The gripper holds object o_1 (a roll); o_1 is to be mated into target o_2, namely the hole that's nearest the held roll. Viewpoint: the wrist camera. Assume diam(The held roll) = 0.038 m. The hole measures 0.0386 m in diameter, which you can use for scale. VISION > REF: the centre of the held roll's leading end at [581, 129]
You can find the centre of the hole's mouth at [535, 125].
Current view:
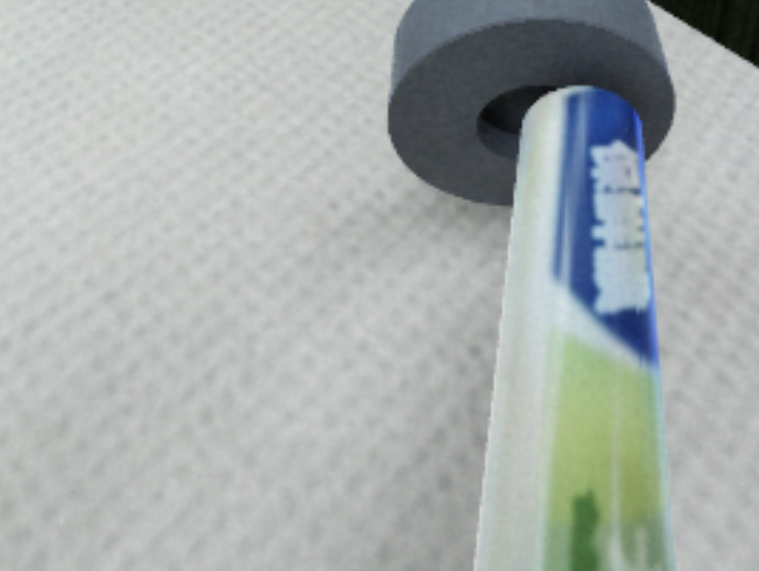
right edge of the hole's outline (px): [592, 117]
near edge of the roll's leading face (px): [578, 83]
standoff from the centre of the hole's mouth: 9.1 mm
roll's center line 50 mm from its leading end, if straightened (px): [603, 270]
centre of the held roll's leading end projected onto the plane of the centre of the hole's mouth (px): [578, 107]
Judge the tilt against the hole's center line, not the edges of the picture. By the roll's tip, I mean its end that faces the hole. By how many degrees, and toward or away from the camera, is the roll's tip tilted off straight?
8.1 degrees, away from the camera.
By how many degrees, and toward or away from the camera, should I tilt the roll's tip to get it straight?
8.1 degrees, toward the camera.
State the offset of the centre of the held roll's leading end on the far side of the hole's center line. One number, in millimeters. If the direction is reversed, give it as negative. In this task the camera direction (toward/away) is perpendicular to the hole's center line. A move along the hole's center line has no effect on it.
-5.9
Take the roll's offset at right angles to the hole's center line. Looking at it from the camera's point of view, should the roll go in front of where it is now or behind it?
behind
